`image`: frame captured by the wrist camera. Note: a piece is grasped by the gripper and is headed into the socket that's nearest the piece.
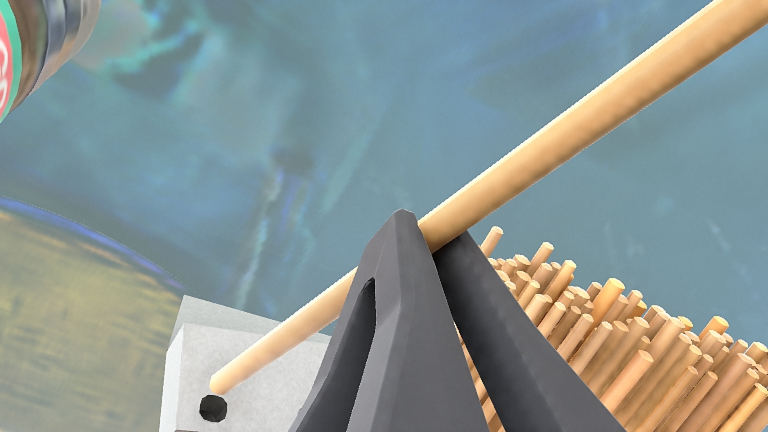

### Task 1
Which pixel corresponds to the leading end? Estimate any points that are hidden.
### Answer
[219, 384]
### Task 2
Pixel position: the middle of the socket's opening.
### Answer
[213, 408]
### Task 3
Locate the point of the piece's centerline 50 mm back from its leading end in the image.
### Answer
[273, 345]
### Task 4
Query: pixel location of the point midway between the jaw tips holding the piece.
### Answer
[411, 229]
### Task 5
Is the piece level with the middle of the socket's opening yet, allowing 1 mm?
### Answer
no
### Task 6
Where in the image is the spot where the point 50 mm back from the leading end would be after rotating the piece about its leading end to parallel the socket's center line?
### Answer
[271, 316]
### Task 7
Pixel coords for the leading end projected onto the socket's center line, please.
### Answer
[228, 390]
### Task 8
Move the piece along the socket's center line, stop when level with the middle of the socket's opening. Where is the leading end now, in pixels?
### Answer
[205, 402]
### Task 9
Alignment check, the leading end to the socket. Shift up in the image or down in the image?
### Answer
down
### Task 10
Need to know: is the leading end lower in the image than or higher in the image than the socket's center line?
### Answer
higher
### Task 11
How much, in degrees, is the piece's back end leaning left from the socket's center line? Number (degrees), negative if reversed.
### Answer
-2
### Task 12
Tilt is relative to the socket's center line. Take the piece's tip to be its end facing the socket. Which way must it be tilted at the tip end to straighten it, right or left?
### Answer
right
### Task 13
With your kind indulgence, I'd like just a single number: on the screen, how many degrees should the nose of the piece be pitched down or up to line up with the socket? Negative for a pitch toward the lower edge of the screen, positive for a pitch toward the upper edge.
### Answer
-10°
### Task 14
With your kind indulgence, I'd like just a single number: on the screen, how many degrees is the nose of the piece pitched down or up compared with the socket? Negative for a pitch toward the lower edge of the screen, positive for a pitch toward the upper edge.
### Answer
+10°
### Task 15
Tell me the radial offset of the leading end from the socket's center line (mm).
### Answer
3.3 mm
